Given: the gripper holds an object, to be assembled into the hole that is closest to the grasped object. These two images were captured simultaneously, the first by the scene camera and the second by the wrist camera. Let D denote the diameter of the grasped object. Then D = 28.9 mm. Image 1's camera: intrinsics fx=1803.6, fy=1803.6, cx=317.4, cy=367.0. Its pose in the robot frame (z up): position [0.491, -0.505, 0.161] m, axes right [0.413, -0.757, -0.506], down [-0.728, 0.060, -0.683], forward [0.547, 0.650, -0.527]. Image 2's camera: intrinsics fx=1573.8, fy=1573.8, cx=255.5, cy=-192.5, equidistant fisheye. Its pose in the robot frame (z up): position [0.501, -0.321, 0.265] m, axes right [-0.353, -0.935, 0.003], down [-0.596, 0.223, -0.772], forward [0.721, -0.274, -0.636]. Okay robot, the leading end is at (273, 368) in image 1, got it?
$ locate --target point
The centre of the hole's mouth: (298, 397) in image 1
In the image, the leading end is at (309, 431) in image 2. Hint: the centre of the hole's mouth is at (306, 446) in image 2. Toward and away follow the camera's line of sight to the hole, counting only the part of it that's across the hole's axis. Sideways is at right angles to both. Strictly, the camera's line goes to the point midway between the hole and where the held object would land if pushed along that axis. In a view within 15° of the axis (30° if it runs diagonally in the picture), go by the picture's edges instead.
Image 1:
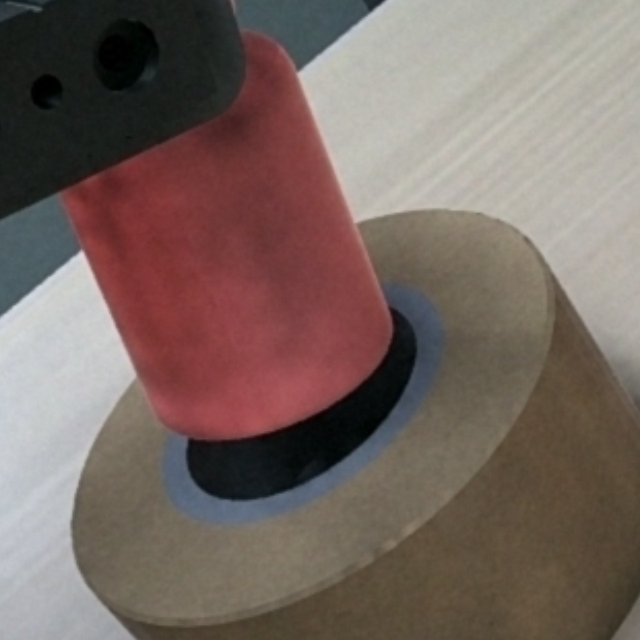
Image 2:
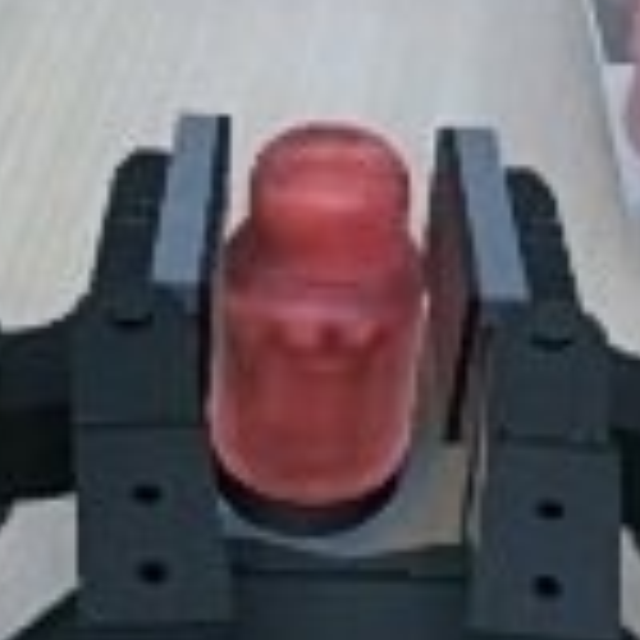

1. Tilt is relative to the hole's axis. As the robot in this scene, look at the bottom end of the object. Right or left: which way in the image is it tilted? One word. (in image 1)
left
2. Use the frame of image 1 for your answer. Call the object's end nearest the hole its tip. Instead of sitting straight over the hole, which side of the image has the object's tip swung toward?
Left
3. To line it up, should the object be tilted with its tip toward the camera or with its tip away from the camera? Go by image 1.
Tilt it 3° with its tip away from the camera.
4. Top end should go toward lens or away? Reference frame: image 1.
toward
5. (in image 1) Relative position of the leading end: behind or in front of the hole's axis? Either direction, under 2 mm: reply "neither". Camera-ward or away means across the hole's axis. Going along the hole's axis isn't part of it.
neither
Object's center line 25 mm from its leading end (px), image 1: (194, 175)
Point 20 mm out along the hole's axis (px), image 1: (205, 274)
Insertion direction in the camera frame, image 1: [0.51, 0.68, 0.53]
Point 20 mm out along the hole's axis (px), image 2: (310, 382)
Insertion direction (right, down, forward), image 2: [0.00, 0.77, 0.64]
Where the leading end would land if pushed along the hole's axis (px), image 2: (308, 448)
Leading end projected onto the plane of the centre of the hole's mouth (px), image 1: (298, 400)
